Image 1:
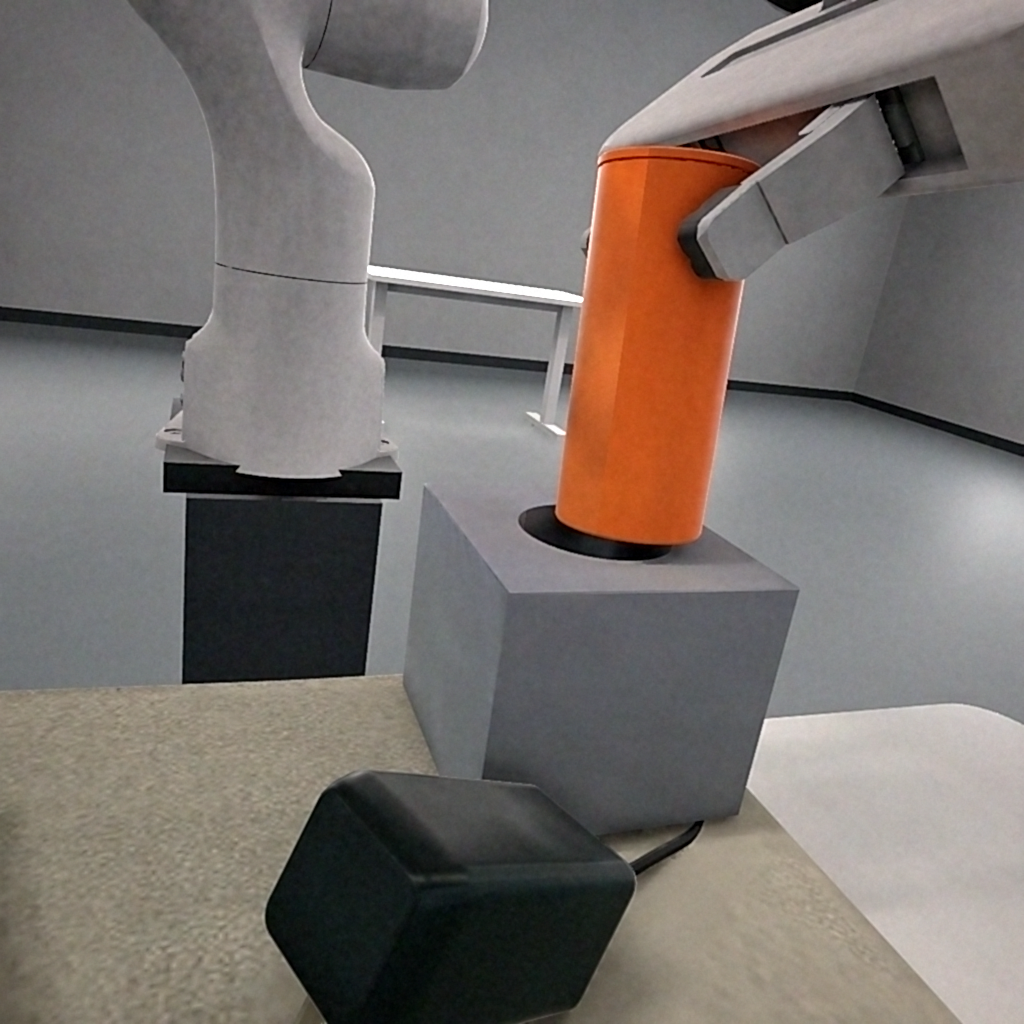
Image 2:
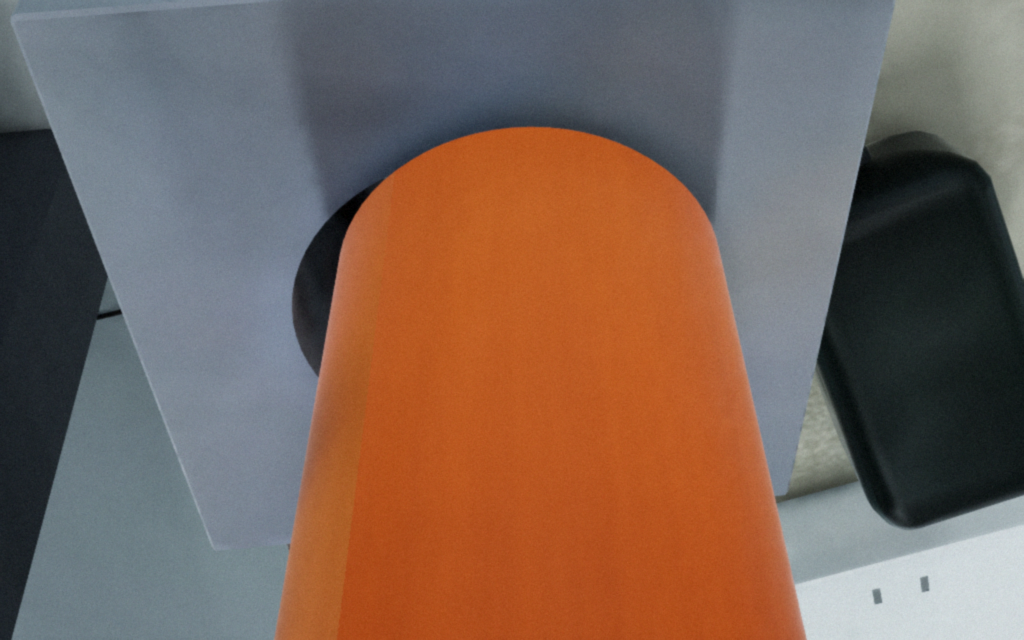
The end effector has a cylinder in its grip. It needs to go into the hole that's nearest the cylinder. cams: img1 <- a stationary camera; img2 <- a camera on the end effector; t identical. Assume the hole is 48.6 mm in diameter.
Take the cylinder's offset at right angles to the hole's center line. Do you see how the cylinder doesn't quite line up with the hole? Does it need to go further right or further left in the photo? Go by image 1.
It needs to go further left.
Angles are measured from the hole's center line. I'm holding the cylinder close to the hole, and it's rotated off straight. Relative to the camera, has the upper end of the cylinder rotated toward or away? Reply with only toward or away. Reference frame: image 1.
away
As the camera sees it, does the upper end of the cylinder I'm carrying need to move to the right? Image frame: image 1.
Yes
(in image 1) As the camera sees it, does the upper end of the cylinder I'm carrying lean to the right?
No
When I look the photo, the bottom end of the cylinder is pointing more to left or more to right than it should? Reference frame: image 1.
right
